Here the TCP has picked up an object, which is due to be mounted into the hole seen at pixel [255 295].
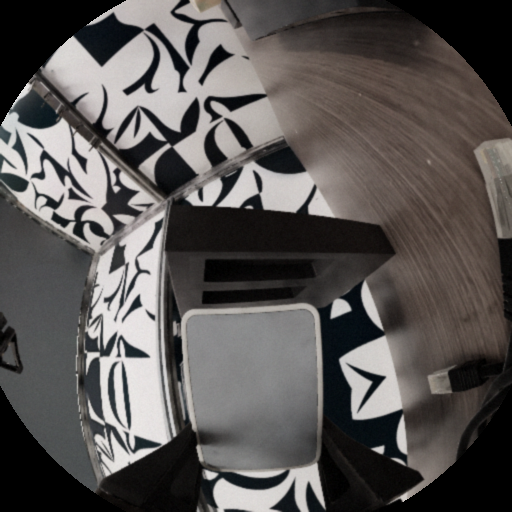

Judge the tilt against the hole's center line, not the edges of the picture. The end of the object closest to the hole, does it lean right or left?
It leans right.
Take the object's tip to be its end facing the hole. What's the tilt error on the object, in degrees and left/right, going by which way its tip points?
7° right
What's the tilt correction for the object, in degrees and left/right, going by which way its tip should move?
7° left
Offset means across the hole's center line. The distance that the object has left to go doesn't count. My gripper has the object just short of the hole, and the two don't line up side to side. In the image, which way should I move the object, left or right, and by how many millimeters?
Right, 5 mm
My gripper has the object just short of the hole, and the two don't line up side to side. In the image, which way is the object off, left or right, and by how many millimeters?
Left, 5 mm
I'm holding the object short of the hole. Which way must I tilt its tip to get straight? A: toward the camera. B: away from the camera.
B
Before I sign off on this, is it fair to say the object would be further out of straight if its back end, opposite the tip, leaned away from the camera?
Yes
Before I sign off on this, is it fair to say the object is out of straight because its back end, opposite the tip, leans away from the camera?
Yes
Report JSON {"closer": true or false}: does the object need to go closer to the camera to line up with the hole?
{"closer": false}
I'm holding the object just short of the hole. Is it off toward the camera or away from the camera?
It's off toward the camera.
